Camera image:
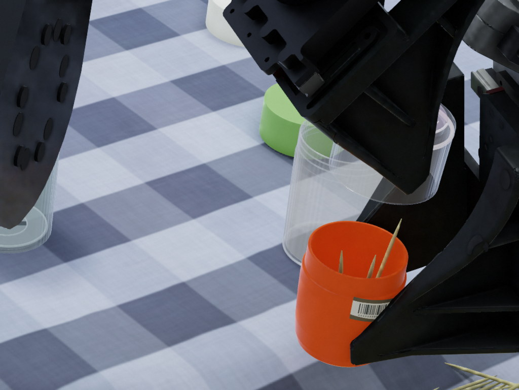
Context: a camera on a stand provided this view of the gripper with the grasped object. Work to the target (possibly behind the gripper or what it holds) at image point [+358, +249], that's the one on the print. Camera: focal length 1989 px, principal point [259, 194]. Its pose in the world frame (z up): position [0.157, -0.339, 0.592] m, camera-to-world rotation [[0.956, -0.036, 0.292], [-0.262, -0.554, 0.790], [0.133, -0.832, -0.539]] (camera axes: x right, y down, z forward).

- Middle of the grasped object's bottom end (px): [383, 174]
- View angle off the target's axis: 56°
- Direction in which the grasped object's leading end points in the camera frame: [-0.20, 0.84, 0.51]

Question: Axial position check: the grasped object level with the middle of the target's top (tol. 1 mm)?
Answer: No
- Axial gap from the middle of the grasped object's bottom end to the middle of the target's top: 38 mm
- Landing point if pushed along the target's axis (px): [368, 247]

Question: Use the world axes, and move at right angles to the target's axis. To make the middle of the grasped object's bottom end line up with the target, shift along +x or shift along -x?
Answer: -x

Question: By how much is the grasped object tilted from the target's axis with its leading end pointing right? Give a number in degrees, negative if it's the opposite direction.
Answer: -3

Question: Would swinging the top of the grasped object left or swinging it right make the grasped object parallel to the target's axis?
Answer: Left

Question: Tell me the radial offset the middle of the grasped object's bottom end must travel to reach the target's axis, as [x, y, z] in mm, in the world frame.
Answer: [-5.1, -0.8, 0.0]

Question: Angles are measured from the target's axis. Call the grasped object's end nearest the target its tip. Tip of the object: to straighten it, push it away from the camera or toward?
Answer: Away

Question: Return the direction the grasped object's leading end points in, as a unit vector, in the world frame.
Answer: [-0.07, -0.02, -1.00]

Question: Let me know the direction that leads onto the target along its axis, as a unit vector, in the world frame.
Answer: [0.00, 0.00, -1.00]

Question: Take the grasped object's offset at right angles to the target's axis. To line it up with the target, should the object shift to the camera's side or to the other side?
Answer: the camera's side
